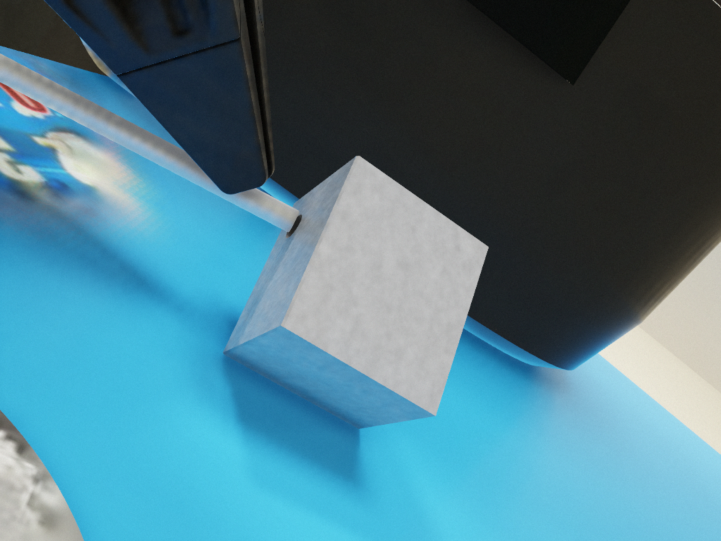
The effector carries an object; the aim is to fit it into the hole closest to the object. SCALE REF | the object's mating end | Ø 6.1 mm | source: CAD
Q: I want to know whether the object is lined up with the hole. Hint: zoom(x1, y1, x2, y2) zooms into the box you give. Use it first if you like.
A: zoom(150, 130, 340, 320)
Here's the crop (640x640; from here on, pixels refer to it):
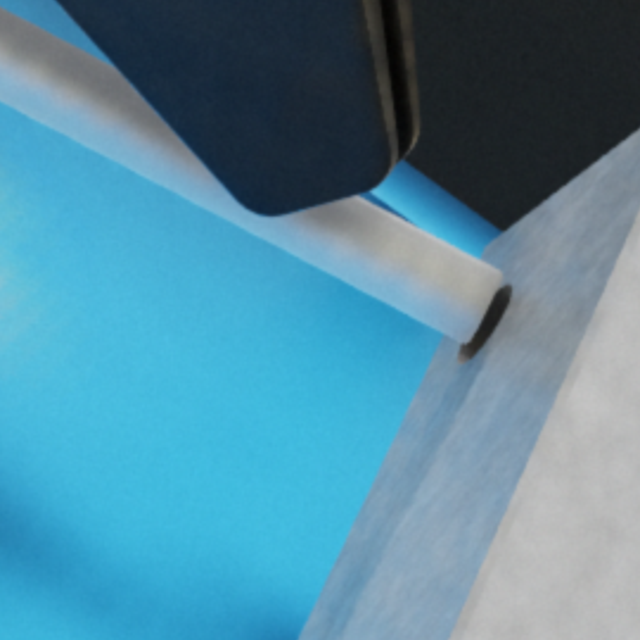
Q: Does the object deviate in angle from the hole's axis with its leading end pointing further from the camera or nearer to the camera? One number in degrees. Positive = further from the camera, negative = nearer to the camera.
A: -13.0
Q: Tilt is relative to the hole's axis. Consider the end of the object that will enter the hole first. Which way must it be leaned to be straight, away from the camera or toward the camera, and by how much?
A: Away from the camera, 13.0°
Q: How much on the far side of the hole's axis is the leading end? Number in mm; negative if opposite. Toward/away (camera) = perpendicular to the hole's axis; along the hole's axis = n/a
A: -1.5
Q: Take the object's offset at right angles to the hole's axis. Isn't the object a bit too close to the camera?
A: Yes
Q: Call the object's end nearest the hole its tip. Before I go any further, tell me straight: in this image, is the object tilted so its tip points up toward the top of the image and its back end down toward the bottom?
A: Yes
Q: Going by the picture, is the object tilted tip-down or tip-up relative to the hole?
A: tip-up
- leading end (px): [486, 310]
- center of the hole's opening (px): [484, 324]
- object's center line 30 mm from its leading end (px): [117, 114]
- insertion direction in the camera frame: [0.79, 0.51, 0.33]
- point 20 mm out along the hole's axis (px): [254, 175]
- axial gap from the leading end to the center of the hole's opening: 0.8 mm
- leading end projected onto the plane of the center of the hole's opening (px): [495, 315]
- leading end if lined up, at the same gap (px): [475, 318]
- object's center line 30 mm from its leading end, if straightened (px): [131, 80]
